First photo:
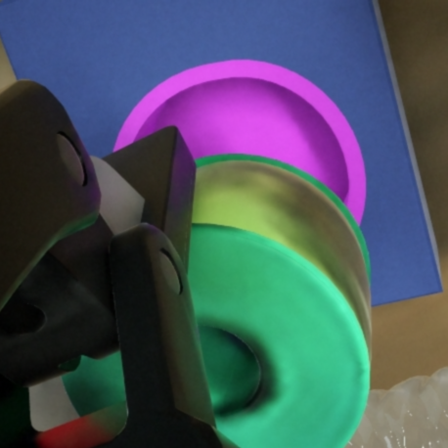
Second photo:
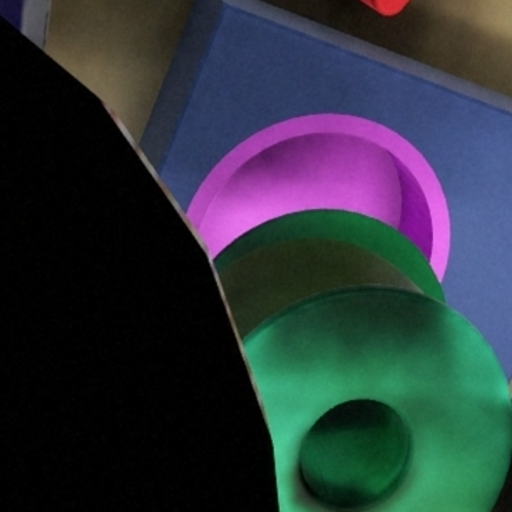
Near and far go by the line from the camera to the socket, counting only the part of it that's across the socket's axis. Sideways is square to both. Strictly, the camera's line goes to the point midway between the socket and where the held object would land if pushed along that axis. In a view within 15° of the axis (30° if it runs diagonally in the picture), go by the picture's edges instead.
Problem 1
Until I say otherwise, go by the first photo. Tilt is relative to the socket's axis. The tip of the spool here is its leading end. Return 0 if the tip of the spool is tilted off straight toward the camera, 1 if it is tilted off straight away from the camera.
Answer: 0

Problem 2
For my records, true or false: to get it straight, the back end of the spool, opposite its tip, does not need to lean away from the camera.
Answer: True

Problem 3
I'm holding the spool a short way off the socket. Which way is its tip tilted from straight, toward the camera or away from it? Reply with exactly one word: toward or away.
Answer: toward

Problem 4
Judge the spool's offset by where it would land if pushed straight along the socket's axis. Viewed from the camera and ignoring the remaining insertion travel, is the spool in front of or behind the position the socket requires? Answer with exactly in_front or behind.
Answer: behind

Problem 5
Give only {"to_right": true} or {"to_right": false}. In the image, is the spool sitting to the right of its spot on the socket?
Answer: {"to_right": true}

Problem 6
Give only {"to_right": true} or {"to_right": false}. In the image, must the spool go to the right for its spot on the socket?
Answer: {"to_right": false}
